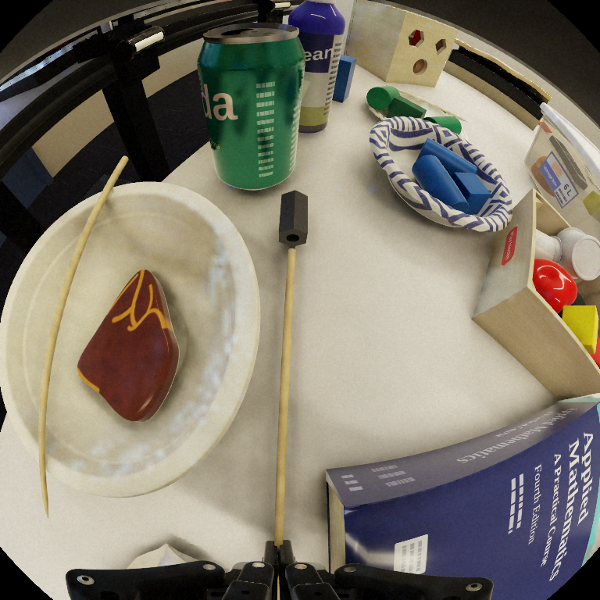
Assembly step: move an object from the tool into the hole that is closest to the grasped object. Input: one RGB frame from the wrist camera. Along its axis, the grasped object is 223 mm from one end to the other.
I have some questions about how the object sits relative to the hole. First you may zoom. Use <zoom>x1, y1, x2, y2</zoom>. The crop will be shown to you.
<zoom>250, 210, 350, 310</zoom>
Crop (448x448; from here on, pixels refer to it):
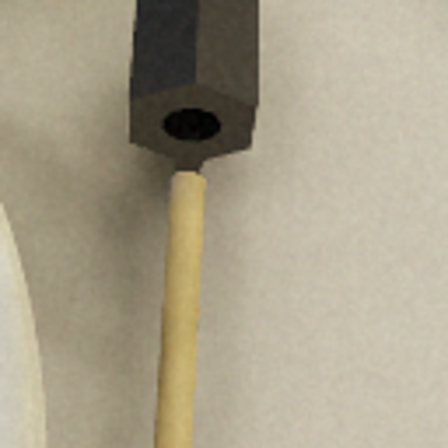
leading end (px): (188, 178)
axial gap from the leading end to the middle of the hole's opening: 6.2 mm
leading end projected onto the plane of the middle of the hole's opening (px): (189, 140)

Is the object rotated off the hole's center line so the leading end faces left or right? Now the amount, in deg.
right, 1°

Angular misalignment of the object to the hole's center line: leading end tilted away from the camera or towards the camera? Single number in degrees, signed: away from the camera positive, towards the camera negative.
0
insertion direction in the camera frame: [0.02, -0.93, 0.38]

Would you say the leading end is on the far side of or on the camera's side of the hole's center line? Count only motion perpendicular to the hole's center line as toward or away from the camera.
far side
